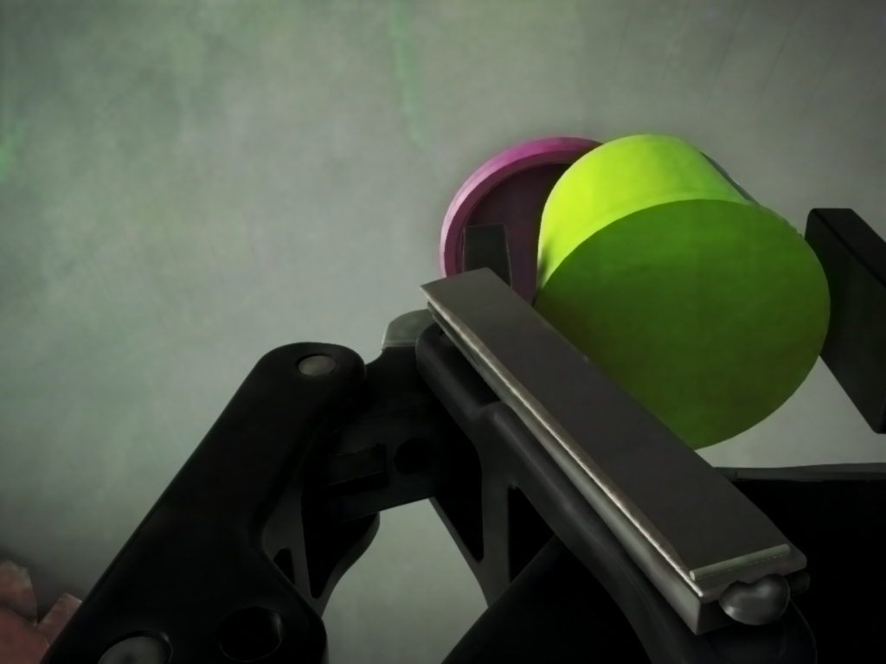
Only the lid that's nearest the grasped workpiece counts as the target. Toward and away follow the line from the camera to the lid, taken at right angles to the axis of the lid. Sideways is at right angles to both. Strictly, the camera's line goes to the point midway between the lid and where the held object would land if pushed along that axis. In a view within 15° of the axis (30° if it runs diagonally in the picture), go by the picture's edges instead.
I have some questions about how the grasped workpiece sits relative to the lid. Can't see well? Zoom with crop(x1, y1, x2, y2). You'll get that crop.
crop(270, 0, 790, 520)
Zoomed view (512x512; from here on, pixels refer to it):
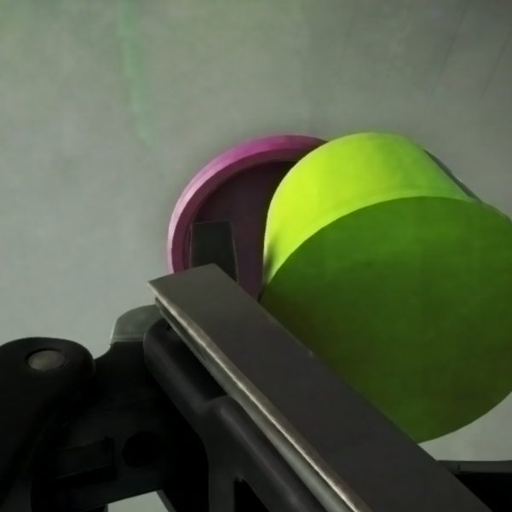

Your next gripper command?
Move the grasped workpiece 17.8 mm left and 8.7 mm farther from the camera. Then push it straight in.

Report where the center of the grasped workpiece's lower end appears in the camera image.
(358, 217)

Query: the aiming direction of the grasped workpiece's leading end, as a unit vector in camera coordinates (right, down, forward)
[0.00, -0.47, 0.88]

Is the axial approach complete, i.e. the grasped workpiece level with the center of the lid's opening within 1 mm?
no

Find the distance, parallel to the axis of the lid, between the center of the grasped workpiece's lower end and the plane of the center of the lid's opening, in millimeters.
16.7 mm

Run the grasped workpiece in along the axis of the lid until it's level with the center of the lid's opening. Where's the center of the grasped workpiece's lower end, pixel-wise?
(345, 187)

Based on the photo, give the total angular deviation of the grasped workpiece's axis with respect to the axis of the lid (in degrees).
2
